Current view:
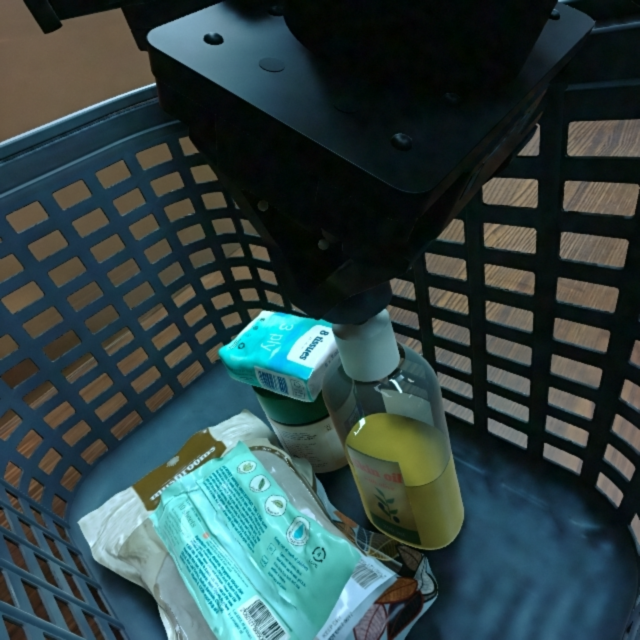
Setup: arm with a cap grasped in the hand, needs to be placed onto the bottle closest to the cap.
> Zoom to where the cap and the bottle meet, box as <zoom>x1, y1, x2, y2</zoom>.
<zoom>280, 230, 420, 370</zoom>
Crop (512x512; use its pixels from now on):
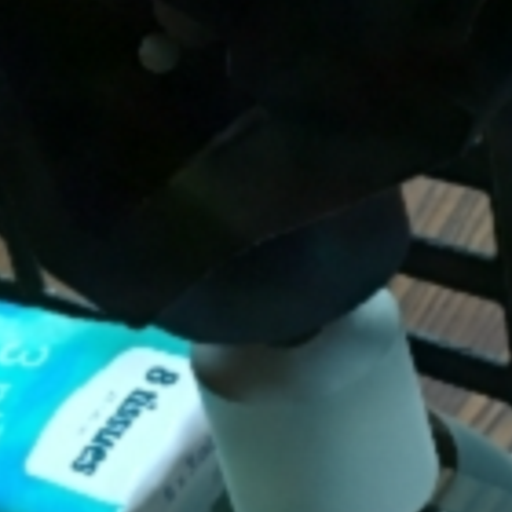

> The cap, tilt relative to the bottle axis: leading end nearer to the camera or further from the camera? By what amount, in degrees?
1° nearer

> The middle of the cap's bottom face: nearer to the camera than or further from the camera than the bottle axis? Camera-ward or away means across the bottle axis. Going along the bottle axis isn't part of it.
nearer

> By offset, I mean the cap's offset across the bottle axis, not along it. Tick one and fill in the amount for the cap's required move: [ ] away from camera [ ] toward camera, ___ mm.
Away from camera, 5 mm

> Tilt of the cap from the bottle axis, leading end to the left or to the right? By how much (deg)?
0°
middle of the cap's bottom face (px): [270, 255]
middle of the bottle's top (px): [290, 327]
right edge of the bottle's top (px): [396, 298]
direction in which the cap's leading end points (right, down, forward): [0.27, 0.77, 0.57]
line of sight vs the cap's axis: 56°
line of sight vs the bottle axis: 53°
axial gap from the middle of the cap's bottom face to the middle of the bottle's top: 14 mm
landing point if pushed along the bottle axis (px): [298, 352]
